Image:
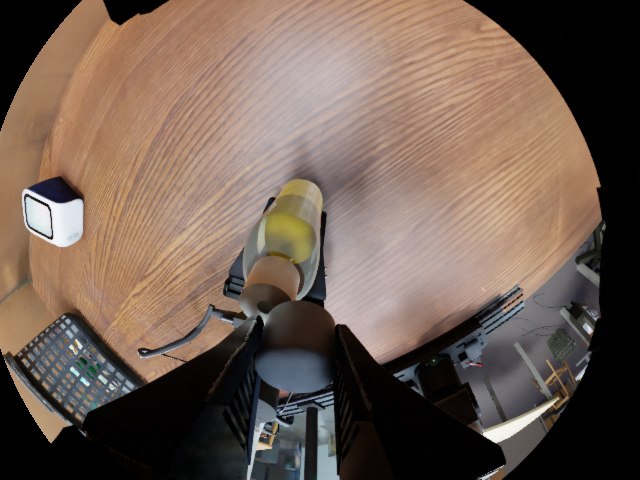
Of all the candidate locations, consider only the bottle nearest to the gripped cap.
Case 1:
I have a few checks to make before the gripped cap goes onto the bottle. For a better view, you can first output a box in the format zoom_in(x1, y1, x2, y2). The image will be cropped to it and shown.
zoom_in(190, 270, 380, 460)
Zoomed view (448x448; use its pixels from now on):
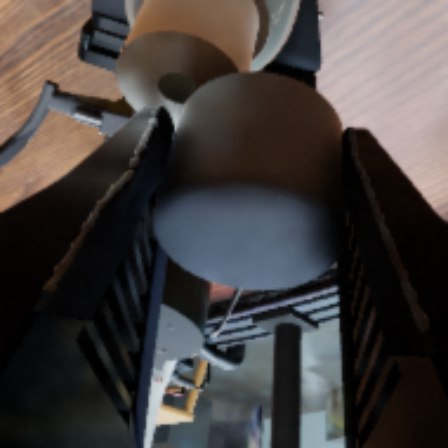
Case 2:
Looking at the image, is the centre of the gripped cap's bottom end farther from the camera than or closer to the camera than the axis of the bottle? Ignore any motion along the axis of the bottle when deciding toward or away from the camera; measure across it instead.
Farther
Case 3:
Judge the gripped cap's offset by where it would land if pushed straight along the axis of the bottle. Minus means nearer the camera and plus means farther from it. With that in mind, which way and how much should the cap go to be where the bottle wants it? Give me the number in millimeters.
-3.9 mm
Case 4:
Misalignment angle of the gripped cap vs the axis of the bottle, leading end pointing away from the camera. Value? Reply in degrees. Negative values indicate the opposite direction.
3.9
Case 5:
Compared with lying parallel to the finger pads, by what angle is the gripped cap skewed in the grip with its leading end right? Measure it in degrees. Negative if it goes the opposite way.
-0.3
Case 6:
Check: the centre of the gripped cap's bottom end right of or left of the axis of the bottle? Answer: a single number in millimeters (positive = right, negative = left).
17.8
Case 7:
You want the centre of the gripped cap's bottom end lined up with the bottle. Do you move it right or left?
Left
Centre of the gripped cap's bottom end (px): [260, 137]
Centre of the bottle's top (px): [177, 88]
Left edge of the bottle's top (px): [113, 71]
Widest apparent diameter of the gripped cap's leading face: 165 px
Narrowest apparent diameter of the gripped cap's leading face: 119 px
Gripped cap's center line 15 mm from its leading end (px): [253, 194]
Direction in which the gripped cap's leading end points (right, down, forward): [0.01, -0.35, 0.94]
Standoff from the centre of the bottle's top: 4.4 mm
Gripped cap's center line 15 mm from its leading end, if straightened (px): [253, 197]
